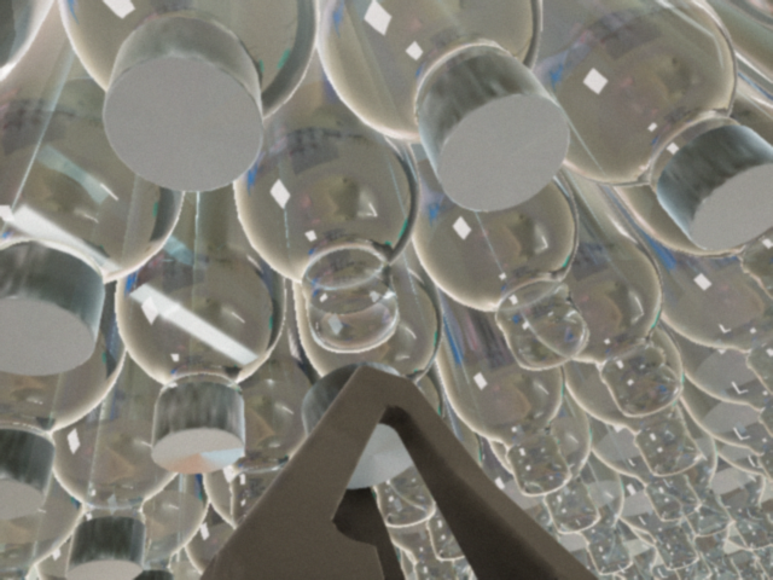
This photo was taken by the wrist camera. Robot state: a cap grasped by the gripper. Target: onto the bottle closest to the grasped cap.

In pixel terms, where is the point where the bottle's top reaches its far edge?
[360, 352]

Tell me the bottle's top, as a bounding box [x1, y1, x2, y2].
[311, 293, 400, 353]

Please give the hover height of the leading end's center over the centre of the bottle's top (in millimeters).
17.5 mm

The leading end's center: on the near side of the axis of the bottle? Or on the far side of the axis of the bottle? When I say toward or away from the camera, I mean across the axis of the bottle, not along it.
Far side

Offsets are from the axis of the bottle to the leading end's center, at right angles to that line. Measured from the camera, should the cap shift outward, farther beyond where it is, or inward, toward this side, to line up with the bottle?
Inward

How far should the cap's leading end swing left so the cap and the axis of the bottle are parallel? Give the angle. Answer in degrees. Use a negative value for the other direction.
-7

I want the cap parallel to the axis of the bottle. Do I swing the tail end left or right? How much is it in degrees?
Left, 7°

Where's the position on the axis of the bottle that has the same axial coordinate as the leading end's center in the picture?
[367, 377]

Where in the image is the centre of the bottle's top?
[356, 325]

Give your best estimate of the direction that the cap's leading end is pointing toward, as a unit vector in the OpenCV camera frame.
[-0.30, -0.60, 0.74]

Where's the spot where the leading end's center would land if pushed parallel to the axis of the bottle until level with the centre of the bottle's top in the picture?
[344, 348]

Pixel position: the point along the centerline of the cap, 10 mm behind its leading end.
[364, 431]

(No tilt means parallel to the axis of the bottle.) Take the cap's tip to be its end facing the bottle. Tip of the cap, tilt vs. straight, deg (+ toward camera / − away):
-7°

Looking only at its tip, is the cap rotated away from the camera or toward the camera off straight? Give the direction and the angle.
Away from the camera, 7°

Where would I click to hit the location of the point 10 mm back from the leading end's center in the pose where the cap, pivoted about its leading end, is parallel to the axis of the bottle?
[360, 435]

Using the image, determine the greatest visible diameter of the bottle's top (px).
91 px

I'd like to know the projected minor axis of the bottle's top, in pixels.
58 px

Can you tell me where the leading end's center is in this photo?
[354, 401]
